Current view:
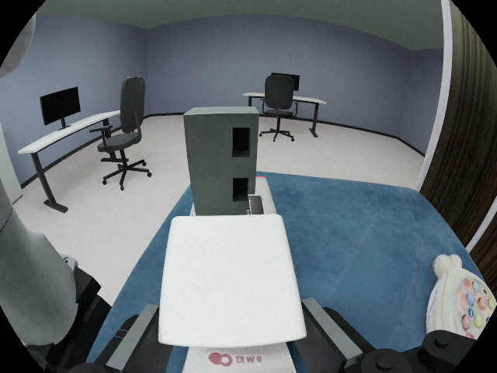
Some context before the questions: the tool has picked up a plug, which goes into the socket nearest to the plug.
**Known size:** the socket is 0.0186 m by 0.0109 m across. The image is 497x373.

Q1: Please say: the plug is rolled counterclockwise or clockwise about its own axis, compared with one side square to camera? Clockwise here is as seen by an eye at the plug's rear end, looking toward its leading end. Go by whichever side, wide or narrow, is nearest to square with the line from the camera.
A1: clockwise
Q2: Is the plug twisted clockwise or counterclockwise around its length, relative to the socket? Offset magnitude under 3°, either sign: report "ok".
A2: ok
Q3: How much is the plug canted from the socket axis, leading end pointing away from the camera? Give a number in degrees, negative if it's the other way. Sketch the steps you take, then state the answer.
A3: If it were straight, the plug would be seen about 37° from end-on
It's seen about 50° from end-on
Its rear end leans 50 - 37 = 13° farther from the camera, so its leading end points closer to the camera
Final answer: -13
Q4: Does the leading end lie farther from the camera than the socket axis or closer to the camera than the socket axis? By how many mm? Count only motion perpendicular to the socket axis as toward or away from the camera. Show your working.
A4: Leading end at (253, 202), socket at (240, 190)
Gap along the axis ≈ 26.1 mm
Pushed straight in, it lands at (250, 178)
Its miss has a component of 10.5 px closer to the camera
Scale that way ≈ 1.3 px/mm
Offset = 10.5 / 1.3 = 8.1 mm
Final answer: 8.1 mm closer
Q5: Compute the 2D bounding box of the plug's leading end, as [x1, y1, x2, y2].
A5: [246, 193, 260, 211]
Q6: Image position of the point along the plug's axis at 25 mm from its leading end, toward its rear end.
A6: (258, 244)
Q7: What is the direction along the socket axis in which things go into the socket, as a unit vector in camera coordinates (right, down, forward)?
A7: [-0.06, -0.52, 0.85]
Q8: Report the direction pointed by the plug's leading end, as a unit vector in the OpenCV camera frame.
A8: [-0.09, -0.71, 0.70]
